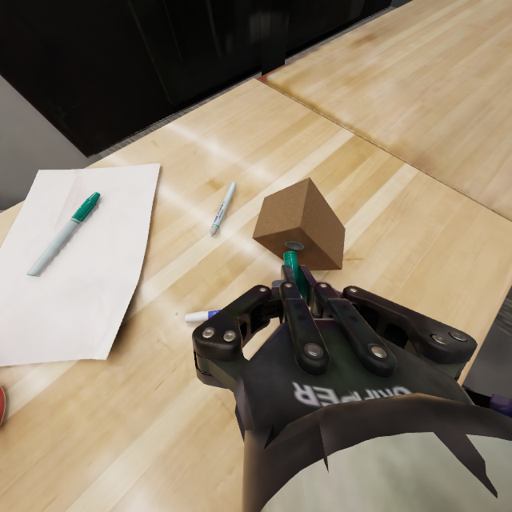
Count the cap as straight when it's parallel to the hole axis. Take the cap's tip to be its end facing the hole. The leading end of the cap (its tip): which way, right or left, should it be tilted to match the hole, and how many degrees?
Right, 16°
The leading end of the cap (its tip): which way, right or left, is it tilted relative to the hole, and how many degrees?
Left, 16°
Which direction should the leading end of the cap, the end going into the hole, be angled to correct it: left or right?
right
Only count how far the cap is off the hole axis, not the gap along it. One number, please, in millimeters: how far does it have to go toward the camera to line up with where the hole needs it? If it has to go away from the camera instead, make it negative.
+9.1 mm
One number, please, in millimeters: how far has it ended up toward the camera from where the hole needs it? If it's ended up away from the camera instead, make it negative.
-9.1 mm
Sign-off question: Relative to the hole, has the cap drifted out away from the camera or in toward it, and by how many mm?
Out away from the camera, 9.1 mm
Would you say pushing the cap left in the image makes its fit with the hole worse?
Yes
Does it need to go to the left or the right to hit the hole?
right
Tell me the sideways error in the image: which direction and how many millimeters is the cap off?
Left, 2.7 mm
